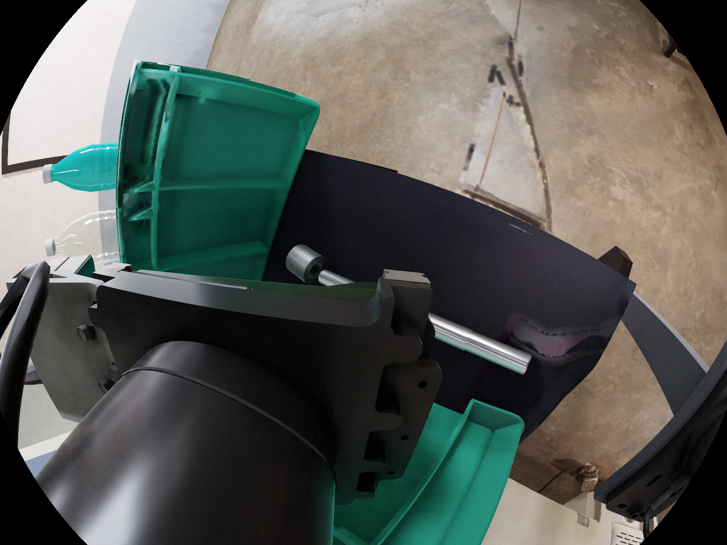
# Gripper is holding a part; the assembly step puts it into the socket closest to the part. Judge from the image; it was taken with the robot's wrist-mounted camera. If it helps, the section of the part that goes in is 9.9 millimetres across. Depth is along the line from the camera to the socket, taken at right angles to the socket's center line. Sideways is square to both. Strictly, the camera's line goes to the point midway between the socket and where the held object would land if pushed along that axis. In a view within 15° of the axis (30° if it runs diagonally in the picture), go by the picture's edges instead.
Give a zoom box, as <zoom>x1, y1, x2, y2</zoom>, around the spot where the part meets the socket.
<zoom>250, 230, 350, 330</zoom>
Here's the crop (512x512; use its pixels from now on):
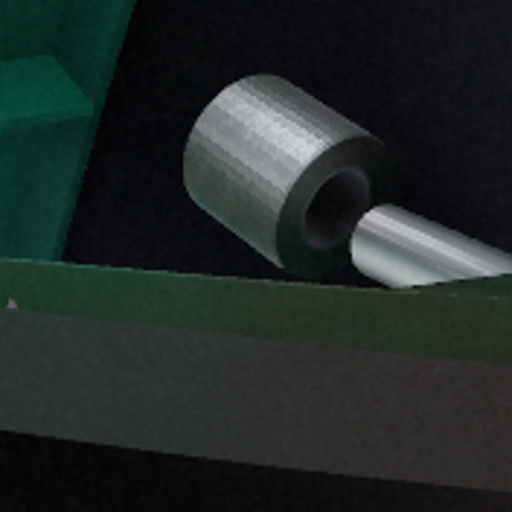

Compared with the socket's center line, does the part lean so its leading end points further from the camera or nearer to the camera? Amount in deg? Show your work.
If it were straight, the part would be seen about 55° from end-on
It's seen about 43° from end-on
Its rear end leans 55 - 43 = 12° nearer to the camera, so its leading end points further from the camera
Answer: Further, 12 degrees

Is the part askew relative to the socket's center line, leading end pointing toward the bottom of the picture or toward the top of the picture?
Down

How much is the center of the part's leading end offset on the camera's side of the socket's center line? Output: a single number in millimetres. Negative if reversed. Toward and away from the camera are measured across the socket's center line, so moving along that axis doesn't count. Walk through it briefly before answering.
Leading end at (376, 238), socket at (337, 209)
Gap along the axis ≈ 6.8 mm
Pushed straight in, it lands at (342, 215)
Its miss has a component of 7.8 px further from the camera
Scale that way ≈ 4.47 px/mm
Offset = 7.8 / 4.47 = 1.7 mm
Answer: -1.7

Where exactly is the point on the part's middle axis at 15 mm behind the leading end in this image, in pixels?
(450, 272)

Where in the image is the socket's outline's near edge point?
(315, 193)
